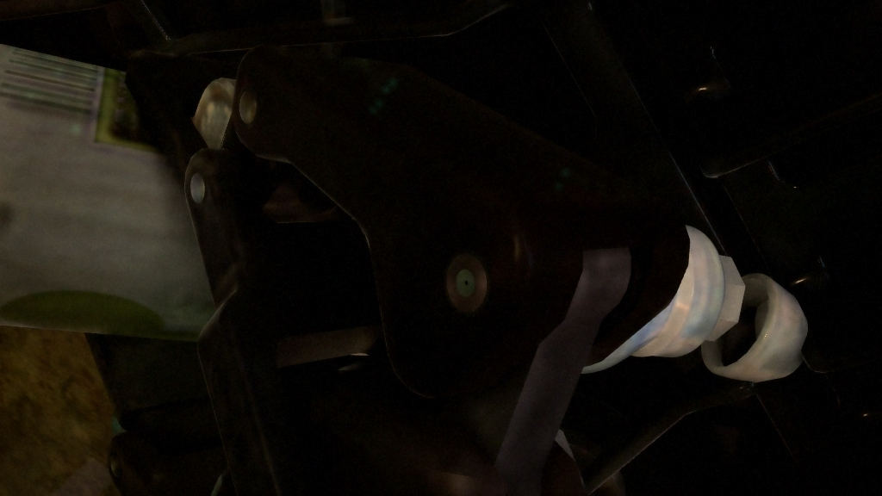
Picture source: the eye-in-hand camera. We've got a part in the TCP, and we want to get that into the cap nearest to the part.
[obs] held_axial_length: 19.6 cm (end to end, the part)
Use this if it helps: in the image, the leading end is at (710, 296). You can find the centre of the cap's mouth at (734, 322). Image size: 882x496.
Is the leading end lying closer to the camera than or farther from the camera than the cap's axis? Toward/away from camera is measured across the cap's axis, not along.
Farther
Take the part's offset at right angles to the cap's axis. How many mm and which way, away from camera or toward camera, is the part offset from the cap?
3.7 mm away from the camera.
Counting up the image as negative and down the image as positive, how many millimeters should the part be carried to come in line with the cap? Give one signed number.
+3.6 mm
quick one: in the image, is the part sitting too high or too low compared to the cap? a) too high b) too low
a
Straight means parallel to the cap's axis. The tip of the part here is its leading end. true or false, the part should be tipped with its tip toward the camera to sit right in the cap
true
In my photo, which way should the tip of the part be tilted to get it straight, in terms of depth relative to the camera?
Toward the camera
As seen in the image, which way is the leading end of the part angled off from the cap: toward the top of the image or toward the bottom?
top
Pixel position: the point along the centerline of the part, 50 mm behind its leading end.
(567, 274)
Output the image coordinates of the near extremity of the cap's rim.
(759, 334)
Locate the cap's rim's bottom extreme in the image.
(712, 364)
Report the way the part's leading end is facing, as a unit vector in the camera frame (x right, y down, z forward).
[0.89, 0.14, 0.43]
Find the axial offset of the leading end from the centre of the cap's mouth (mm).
8.5 mm
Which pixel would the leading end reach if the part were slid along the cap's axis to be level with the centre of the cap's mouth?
(734, 308)
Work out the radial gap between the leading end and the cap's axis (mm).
5.2 mm
